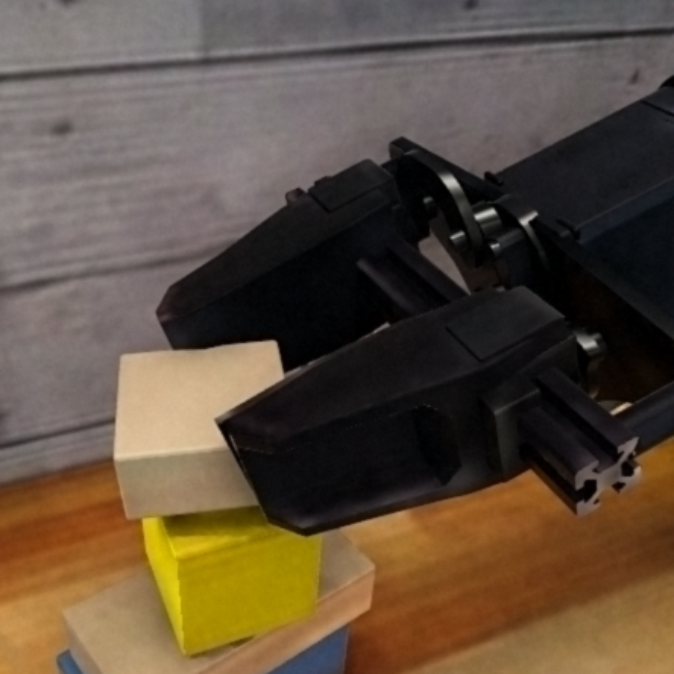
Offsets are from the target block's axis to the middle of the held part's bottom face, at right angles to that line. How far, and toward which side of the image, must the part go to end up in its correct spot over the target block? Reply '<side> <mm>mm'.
right 2.6mm
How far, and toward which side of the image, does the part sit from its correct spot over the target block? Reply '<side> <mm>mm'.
left 2.6mm
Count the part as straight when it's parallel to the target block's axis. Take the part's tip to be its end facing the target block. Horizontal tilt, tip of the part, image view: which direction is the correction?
Left
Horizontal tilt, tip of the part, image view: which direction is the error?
Right
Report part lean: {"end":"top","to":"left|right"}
{"end":"top","to":"left"}
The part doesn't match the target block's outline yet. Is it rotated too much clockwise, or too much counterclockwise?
It's rotated too much clockwise.
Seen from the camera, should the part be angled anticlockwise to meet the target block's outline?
Yes
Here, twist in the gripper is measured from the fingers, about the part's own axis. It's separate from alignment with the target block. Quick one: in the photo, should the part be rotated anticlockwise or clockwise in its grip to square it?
It should be rotated anticlockwise in its grip.
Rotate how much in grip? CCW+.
+14°
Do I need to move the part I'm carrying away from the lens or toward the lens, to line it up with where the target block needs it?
I need to move it toward the lens.
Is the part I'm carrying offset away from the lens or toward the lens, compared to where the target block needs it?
It's offset away from the lens.
